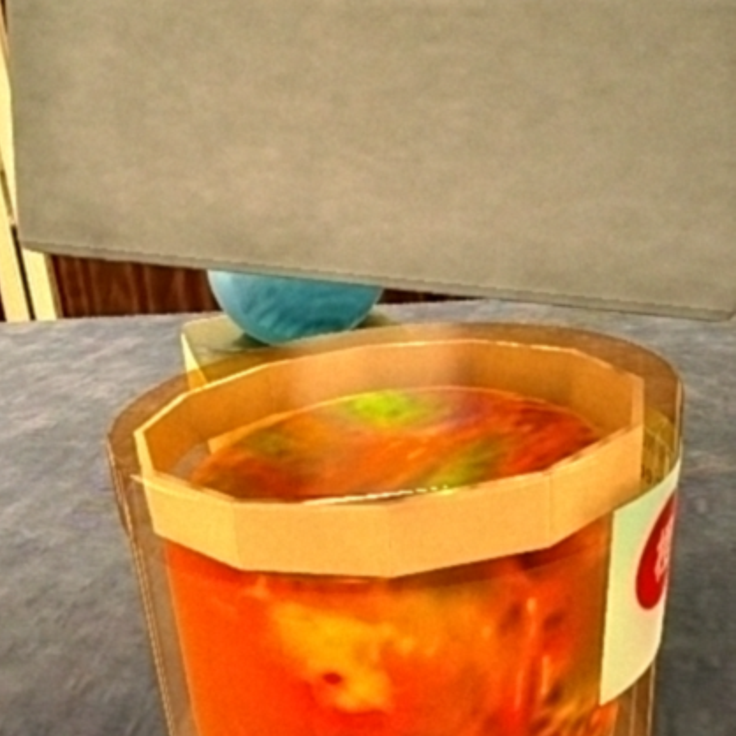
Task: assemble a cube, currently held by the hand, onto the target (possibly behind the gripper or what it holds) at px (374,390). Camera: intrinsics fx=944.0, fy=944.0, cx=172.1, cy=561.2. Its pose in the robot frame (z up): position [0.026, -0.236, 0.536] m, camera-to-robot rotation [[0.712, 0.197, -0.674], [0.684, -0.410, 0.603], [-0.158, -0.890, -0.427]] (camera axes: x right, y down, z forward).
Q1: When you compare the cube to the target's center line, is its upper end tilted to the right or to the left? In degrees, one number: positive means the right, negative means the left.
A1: 11
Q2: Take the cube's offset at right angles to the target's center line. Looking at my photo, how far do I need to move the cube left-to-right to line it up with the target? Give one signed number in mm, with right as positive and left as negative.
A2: -2.3 mm
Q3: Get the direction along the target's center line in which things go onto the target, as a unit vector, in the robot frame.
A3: [0.00, 0.00, -1.00]
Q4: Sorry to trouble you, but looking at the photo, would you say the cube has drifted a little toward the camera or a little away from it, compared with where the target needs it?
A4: toward
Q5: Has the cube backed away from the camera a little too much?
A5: No
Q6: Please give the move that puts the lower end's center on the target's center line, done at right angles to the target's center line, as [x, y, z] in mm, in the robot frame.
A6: [-9.3, 9.7, 0.0]
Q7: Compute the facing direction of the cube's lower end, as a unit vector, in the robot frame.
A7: [-0.18, -0.09, -0.98]
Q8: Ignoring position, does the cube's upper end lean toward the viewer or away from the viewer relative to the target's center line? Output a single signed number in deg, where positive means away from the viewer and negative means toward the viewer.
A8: -2
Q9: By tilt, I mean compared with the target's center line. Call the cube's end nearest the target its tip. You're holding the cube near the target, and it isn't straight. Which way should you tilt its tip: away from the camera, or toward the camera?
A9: toward
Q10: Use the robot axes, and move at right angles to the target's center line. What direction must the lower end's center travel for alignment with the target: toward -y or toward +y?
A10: +y
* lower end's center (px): (380, 228)
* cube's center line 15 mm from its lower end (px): (397, 101)
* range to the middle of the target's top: 15.2 cm
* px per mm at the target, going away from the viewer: 1.9
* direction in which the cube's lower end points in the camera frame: [-0.03, 0.87, 0.49]
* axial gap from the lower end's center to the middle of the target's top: 25.6 mm
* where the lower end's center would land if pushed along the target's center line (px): (391, 415)
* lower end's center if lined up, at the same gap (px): (362, 217)
